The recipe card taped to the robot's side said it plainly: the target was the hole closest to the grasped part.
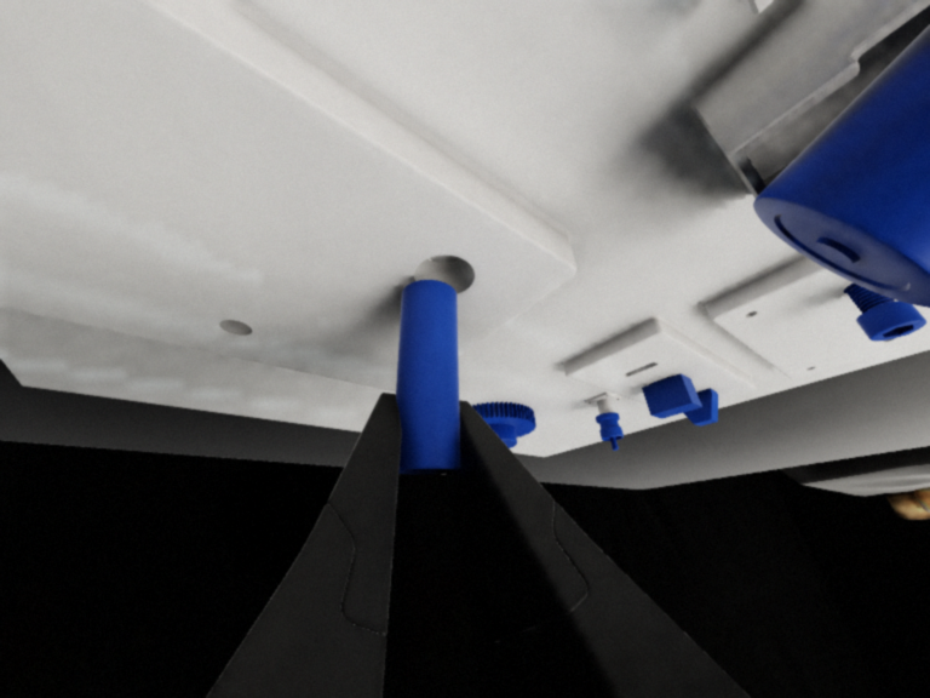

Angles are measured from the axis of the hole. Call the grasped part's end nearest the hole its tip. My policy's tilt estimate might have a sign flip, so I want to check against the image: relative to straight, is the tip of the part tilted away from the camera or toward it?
The tip is tilted toward the camera.

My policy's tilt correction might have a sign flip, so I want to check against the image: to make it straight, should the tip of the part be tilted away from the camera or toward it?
The tip should be tilted away from the camera.

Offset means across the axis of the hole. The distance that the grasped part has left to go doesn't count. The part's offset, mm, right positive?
-4.4 mm

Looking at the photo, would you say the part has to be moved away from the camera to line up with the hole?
No

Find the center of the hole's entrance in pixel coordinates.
(444, 277)

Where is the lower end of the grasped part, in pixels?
(429, 294)

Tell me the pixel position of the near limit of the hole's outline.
(444, 255)

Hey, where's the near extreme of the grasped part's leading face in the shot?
(428, 278)

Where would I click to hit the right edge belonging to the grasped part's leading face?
(457, 295)

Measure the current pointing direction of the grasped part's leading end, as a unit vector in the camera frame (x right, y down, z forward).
[-0.03, -0.91, 0.42]

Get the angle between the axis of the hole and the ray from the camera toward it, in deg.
48

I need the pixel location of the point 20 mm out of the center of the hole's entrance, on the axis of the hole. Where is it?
(446, 337)

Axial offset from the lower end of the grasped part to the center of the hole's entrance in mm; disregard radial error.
1.8 mm

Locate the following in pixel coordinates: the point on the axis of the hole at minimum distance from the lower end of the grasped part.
(444, 282)

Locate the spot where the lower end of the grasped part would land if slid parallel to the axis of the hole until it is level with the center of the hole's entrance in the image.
(429, 290)
